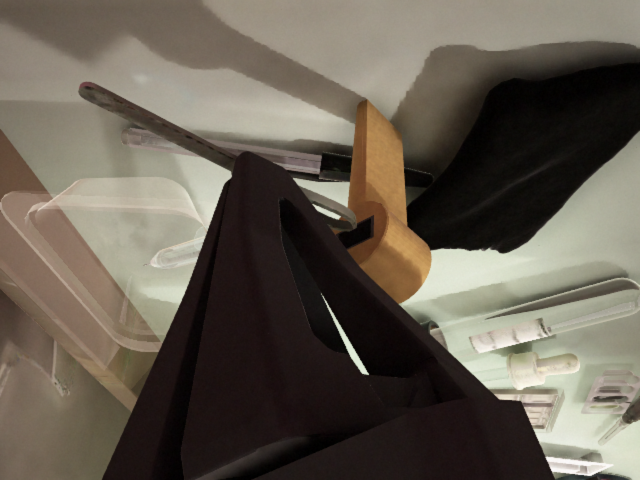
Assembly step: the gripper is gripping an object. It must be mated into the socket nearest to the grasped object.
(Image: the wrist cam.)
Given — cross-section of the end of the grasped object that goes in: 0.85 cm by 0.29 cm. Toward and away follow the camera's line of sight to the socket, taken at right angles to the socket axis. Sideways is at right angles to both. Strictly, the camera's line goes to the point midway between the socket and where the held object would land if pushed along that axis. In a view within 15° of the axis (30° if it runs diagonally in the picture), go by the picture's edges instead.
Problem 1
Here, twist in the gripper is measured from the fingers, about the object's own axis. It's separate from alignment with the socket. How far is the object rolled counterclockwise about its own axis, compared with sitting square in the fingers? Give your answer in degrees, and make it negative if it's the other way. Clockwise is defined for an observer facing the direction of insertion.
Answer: -10
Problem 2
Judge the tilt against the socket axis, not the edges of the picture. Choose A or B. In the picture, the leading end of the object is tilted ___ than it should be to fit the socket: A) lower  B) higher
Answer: B
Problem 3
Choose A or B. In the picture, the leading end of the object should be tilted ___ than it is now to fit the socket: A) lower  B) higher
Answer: A
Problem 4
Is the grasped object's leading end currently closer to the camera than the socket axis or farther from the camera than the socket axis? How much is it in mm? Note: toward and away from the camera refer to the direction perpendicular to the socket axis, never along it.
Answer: Closer, 3 mm
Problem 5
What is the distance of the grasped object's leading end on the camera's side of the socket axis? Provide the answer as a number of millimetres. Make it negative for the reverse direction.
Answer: 3
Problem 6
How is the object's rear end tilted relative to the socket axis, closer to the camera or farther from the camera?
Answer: Closer
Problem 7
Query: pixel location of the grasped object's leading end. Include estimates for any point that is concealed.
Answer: (352, 225)
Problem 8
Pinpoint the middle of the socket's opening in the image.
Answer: (353, 235)
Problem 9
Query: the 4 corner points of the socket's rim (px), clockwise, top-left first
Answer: (338, 234), (371, 217), (370, 236), (337, 252)
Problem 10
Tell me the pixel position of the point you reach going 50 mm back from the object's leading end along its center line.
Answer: (215, 156)
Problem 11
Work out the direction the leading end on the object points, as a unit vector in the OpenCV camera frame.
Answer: [0.69, 0.31, 0.66]
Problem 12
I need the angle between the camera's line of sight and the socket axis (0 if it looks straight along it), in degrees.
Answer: 55 degrees
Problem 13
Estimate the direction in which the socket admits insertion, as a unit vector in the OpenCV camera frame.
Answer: [0.67, 0.50, 0.54]
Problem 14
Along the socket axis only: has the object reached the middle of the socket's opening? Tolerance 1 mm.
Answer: No
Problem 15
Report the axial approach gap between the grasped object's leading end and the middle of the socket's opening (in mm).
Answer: 5 mm
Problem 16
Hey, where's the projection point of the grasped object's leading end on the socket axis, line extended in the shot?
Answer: (344, 228)
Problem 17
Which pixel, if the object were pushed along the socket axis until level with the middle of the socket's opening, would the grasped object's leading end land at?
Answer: (362, 233)
